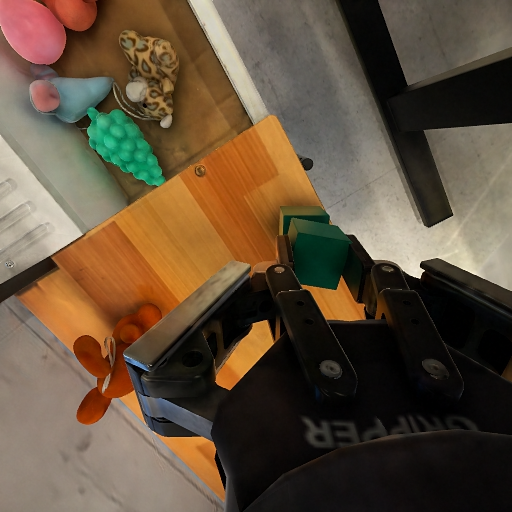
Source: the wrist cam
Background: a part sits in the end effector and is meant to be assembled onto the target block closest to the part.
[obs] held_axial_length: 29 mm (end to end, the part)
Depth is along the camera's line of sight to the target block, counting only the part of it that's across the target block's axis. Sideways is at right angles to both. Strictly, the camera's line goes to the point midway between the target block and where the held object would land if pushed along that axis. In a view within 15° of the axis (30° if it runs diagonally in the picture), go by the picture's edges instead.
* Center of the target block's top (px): [305, 238]
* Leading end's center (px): [308, 243]
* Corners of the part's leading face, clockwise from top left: [291, 217], [338, 225], [325, 268], [281, 260]
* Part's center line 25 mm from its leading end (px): [316, 259]
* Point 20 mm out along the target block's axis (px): [310, 248]
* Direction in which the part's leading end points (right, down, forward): [0.00, -0.39, 0.92]
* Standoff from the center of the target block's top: 7.1 mm
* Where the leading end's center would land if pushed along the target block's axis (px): [306, 240]
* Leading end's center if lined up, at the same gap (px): [307, 241]
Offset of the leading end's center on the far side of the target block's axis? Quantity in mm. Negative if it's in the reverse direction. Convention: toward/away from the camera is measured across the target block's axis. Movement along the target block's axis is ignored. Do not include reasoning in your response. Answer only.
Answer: 1.8
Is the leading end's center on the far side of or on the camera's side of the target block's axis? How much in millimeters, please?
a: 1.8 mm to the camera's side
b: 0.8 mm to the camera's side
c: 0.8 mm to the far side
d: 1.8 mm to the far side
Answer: d
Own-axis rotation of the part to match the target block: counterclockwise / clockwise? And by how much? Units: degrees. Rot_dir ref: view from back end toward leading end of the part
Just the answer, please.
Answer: Counterclockwise, 10°
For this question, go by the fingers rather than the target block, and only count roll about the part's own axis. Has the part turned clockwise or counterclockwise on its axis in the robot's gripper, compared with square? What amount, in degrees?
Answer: Clockwise, 12°
